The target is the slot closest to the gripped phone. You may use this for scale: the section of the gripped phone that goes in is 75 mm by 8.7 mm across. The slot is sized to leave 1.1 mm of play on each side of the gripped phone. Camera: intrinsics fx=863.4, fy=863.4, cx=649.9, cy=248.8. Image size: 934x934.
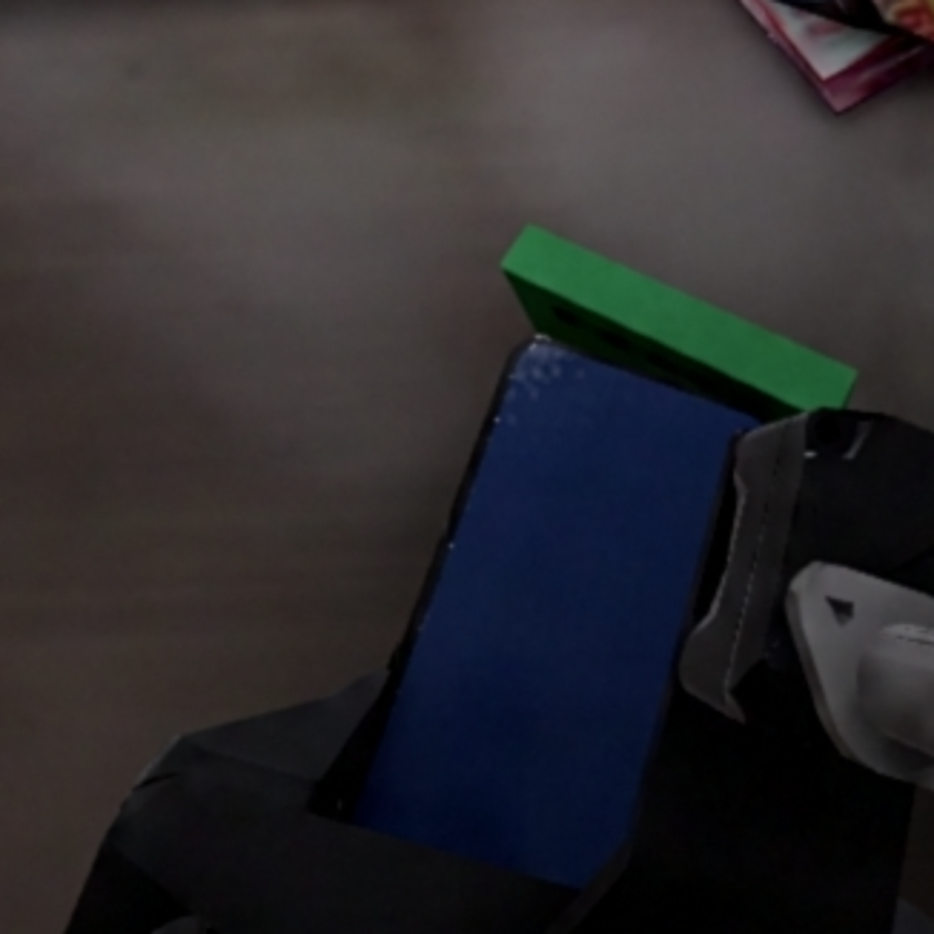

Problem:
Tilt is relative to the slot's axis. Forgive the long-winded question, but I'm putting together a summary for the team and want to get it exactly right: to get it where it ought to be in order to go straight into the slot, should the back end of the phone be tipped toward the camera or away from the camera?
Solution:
Away
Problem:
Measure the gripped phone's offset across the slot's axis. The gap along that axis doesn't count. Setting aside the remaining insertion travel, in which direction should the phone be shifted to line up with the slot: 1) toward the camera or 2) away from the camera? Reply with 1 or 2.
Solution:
2
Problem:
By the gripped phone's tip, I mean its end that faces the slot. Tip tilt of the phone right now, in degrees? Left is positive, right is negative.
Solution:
+13°
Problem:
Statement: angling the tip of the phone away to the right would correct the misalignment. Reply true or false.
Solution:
true
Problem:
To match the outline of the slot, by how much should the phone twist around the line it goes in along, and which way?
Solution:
Anticlockwise, 20°.
